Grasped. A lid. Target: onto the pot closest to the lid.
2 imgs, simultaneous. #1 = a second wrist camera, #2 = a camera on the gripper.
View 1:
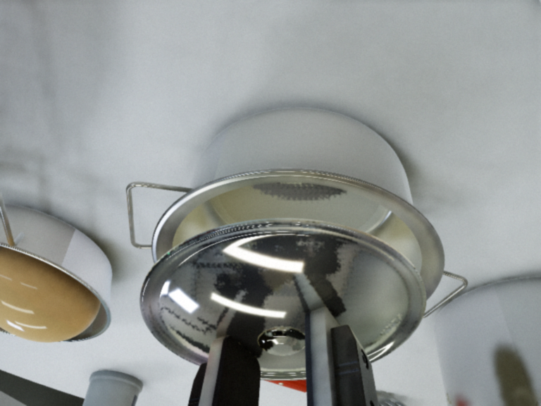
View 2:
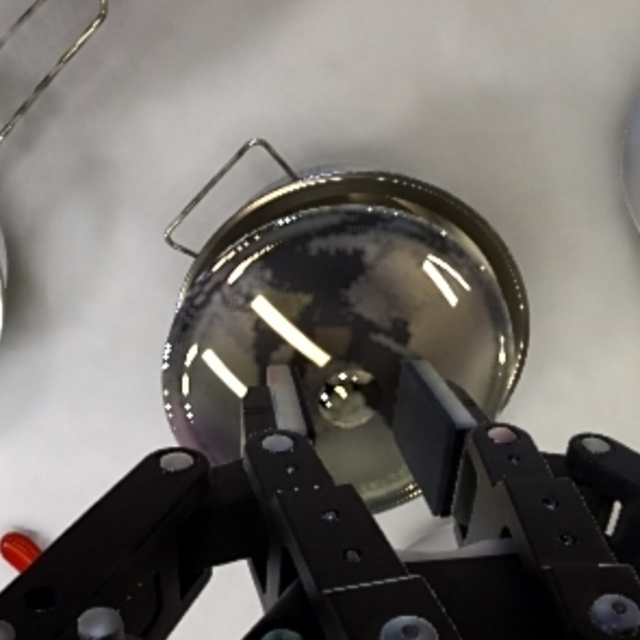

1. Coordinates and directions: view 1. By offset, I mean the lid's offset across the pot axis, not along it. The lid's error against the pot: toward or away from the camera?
Away
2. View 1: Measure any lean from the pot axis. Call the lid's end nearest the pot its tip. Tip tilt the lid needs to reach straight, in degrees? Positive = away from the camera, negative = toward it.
-4°
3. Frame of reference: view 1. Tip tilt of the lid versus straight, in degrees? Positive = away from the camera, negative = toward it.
+4°
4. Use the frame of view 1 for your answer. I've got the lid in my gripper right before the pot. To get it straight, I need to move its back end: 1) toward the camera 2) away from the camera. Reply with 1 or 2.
2
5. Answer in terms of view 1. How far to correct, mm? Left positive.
-2.9 mm
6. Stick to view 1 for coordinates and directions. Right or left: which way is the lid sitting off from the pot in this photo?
left
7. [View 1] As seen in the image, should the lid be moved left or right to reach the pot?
Right
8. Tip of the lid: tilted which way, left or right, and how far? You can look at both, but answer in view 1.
5° to the left
